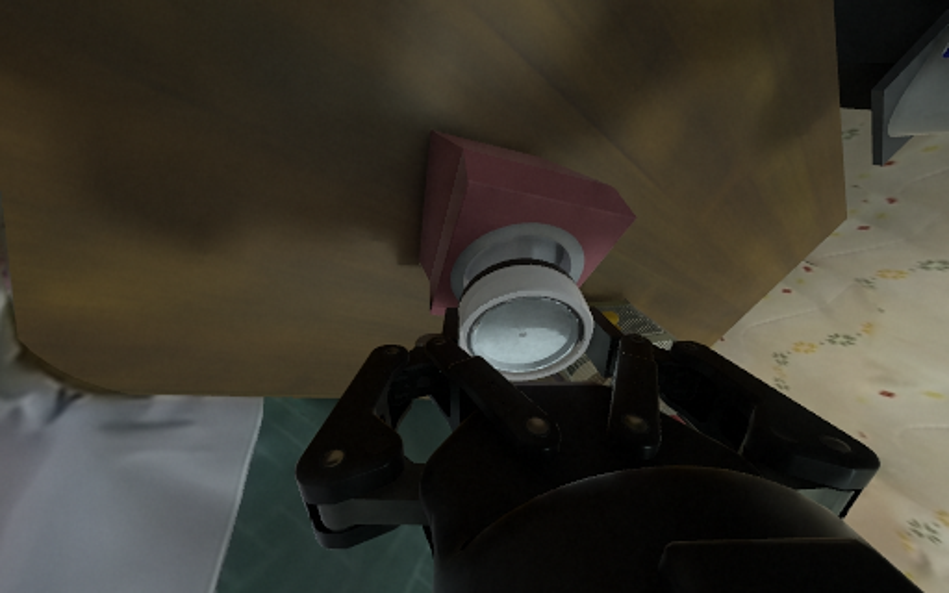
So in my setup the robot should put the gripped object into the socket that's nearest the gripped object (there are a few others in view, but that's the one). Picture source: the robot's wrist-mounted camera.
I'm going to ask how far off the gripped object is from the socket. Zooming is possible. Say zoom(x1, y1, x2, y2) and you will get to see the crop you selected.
zoom(400, 170, 610, 380)
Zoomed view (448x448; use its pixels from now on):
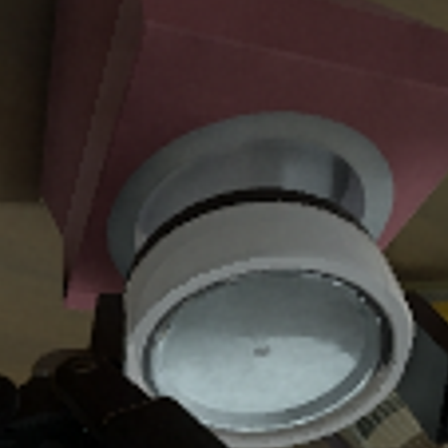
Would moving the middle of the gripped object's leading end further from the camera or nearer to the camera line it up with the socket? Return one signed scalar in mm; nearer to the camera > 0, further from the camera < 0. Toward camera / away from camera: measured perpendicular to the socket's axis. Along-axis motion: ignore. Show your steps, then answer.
Leading end at [250, 293], socket at [249, 230]
Gap along the axis ≈ 29.1 mm
Pushed straight in, it lands at [233, 218]
Its miss has a component of 15.8 px nearer to the camera
Scale that way ≈ 2.15 px/mm
Offset = 15.8 / 2.15 = 7.3 mm
Answer: -7.3
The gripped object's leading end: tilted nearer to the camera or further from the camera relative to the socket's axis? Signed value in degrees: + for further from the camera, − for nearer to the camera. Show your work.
Leading end at [250, 293]
20 mm back along its center line: [262, 346]
If it were straight, that would be at [265, 354]
The difference has a component of 7.9 px nearer to the camera
At about 2.01 px/mm, that's 7.9 / 2.01 = 3.9 mm
Its back end leans asin(3.9 / 20) = 11° that way, so its leading end points further from the camera
Answer: +11
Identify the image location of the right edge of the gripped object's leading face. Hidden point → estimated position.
[379, 264]
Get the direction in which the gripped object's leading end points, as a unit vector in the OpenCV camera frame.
[-0.03, -0.64, 0.77]
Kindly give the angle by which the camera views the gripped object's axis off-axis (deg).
43
